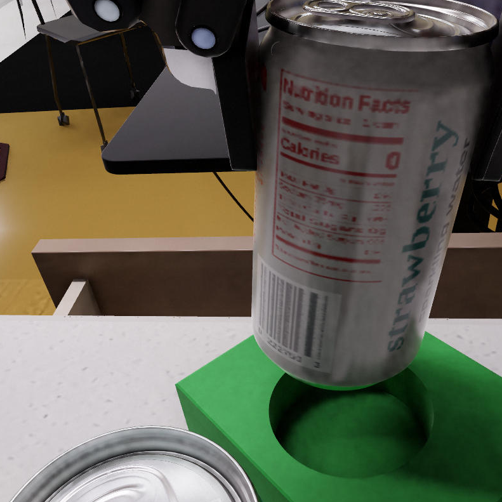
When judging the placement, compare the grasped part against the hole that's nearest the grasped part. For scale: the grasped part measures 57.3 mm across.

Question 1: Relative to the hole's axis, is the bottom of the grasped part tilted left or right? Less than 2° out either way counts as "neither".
Left

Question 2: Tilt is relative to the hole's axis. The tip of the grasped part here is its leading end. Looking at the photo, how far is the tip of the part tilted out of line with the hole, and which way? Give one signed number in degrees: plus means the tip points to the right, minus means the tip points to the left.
-7°

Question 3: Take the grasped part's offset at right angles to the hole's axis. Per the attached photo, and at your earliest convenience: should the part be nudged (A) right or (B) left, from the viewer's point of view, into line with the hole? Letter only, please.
A

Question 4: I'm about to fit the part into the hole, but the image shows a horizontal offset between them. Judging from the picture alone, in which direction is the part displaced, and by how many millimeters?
Left, 5.4 mm.

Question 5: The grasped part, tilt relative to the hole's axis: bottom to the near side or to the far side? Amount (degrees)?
4° to the near side

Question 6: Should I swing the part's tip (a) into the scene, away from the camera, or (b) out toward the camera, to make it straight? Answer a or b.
a

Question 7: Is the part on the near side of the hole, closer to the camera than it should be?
No

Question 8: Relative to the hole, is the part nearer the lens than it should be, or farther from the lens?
Farther

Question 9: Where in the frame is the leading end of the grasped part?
[333, 343]

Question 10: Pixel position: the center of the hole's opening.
[349, 406]

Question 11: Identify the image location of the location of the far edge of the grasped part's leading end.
[332, 302]

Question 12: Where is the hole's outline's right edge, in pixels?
[433, 407]

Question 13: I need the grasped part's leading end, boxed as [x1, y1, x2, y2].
[265, 301, 401, 392]

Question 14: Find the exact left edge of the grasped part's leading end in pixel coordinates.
[265, 337]

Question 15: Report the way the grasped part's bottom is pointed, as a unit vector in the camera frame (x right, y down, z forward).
[-0.03, 0.79, 0.61]

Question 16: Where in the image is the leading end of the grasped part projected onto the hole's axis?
[349, 361]

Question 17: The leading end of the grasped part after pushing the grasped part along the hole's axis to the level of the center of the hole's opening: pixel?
[334, 387]

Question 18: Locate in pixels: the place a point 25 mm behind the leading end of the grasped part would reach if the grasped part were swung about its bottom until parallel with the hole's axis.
[331, 287]
